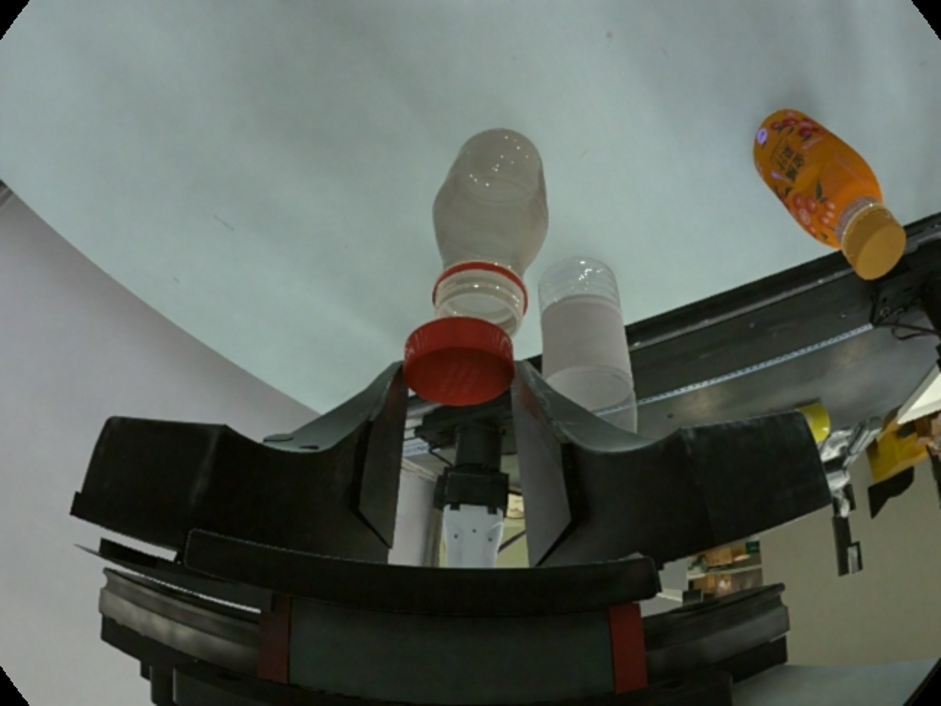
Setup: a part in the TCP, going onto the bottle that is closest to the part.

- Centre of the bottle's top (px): (477, 323)
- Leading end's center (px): (458, 352)
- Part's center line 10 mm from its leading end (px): (459, 375)
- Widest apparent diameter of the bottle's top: 85 px
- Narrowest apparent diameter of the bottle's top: 55 px
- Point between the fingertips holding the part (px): (458, 356)
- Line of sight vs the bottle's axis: 50°
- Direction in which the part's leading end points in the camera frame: [-0.03, -0.81, 0.59]
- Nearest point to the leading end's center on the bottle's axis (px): (473, 359)
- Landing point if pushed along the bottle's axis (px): (463, 316)
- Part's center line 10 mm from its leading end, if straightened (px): (455, 375)

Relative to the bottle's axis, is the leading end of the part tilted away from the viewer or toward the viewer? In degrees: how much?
1° away

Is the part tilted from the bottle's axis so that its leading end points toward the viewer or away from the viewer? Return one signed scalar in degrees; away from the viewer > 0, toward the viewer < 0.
1

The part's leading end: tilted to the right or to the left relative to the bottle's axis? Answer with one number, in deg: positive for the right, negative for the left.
-7

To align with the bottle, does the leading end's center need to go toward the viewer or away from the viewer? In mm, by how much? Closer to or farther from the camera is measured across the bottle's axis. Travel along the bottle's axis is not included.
3.1 mm away

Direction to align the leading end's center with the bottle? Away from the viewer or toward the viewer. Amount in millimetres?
3.1 mm away
